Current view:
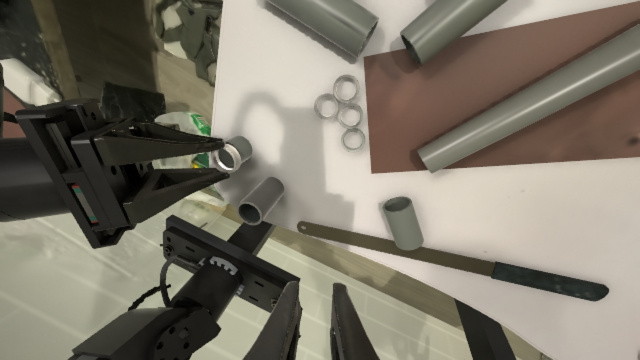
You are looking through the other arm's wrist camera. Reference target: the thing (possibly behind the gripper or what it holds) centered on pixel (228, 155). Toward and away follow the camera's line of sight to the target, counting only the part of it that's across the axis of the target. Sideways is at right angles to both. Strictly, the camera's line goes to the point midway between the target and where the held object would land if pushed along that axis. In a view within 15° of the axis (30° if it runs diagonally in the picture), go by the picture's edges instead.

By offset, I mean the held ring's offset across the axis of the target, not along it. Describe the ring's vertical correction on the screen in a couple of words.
Move it up
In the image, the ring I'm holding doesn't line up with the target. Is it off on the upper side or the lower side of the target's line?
lower
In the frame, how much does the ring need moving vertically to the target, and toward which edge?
2 mm, toward the top edge
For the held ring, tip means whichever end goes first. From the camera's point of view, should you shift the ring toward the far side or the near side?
The far side
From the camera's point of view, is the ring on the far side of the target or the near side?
The near side
